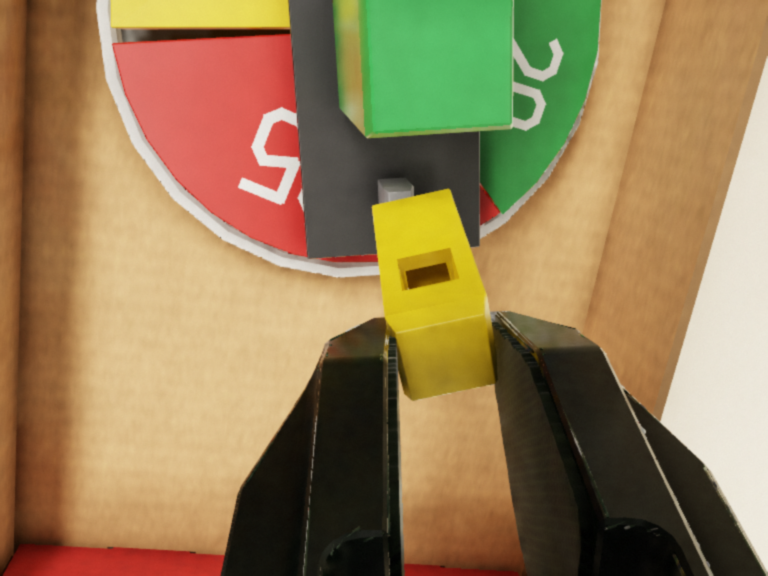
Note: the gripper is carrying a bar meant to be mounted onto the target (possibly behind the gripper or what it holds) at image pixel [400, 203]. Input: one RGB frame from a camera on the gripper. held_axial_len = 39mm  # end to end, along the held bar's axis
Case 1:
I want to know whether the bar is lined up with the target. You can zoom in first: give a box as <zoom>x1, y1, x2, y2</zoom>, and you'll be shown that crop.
<zoom>340, 120, 540, 320</zoom>
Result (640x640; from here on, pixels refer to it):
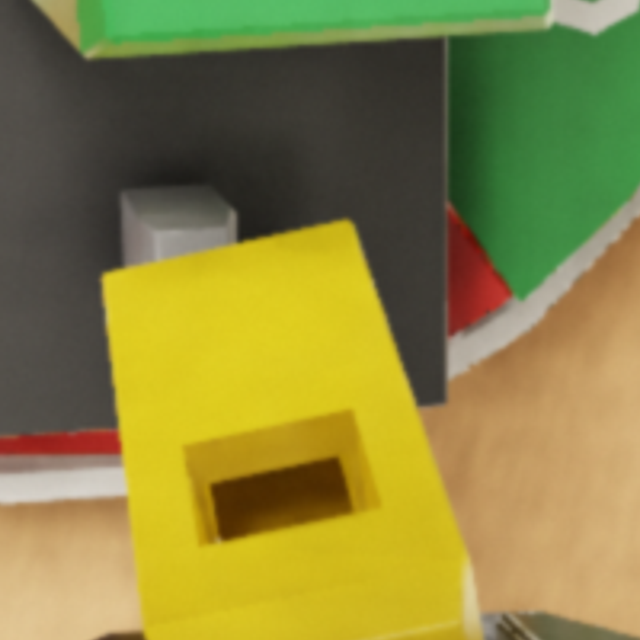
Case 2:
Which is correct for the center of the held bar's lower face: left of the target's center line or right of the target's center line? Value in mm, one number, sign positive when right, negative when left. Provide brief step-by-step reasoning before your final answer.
Leading end at [249, 355], target at [193, 266]
Gap along the axis ≈ 23.3 mm
Pushed straight on, it lands at [189, 273]
Its miss has a component of 3.4 px left
Scale that way ≈ 15.19 px/mm
Offset = 3.4 / 15.19 = 0.2 mm
=> -0.2
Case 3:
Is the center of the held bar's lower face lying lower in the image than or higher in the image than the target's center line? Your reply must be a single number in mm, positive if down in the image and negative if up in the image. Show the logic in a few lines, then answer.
Leading end at [249, 355], target at [193, 266]
Gap along the axis ≈ 23.3 mm
Pushed straight on, it lands at [189, 273]
Its miss has a component of 6.9 px down in the image
Scale that way ≈ 15.13 px/mm
Offset = 6.9 / 15.13 = 0.5 mm
=> +0.5
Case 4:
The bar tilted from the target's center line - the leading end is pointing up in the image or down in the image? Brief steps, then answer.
Leading end at [249, 355]
20 mm back along its center line: [290, 538]
If it were straight, that would be at [317, 451]
The difference has a component of 90.0 px down in the image
At about 19.72 px/mm, that's 90.0 / 19.72 = 4.6 mm
Its tail end leans asin(4.6 / 20) = 13° that way, so its leading end points up in the image
=> Up
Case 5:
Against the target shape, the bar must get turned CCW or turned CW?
CW
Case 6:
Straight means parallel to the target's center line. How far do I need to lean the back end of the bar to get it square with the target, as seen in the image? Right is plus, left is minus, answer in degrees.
3°
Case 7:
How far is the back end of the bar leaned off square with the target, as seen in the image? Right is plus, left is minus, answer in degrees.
-3°
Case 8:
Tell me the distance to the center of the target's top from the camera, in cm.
15.8 cm
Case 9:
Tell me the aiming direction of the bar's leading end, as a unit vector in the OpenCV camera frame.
[-0.06, -0.51, 0.86]
